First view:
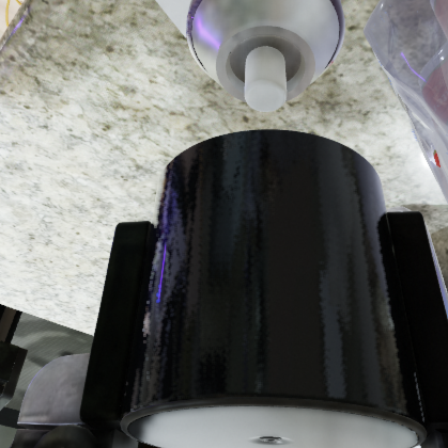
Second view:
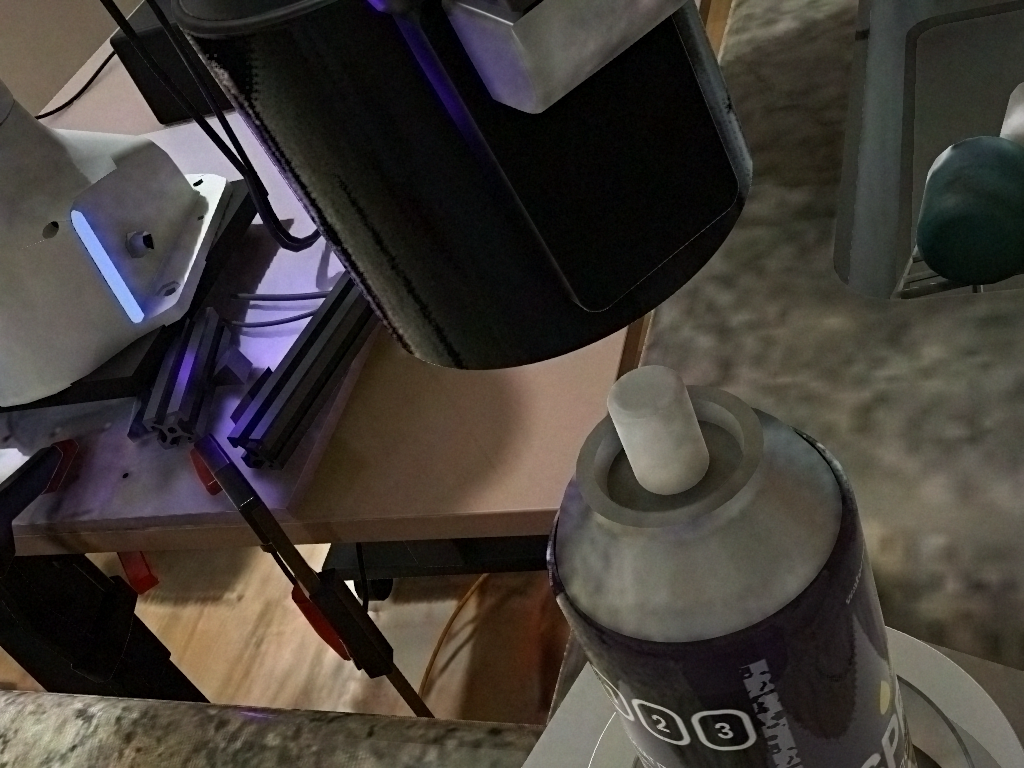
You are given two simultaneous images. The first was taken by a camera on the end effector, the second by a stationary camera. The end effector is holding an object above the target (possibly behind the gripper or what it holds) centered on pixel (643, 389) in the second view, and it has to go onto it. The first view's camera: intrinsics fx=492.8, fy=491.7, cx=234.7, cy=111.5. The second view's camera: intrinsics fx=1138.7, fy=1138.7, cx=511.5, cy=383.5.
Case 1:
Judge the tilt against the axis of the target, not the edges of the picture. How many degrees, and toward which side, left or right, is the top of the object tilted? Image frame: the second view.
5 degrees, left
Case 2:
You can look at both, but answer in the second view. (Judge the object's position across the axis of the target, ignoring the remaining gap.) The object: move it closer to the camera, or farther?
Farther
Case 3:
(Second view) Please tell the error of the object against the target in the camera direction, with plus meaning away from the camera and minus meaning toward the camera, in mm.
-1.2 mm
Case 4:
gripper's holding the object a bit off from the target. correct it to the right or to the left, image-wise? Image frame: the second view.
to the right
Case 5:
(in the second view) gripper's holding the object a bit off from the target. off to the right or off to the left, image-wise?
to the left
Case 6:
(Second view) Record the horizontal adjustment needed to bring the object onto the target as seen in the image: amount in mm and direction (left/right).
3.0 mm right
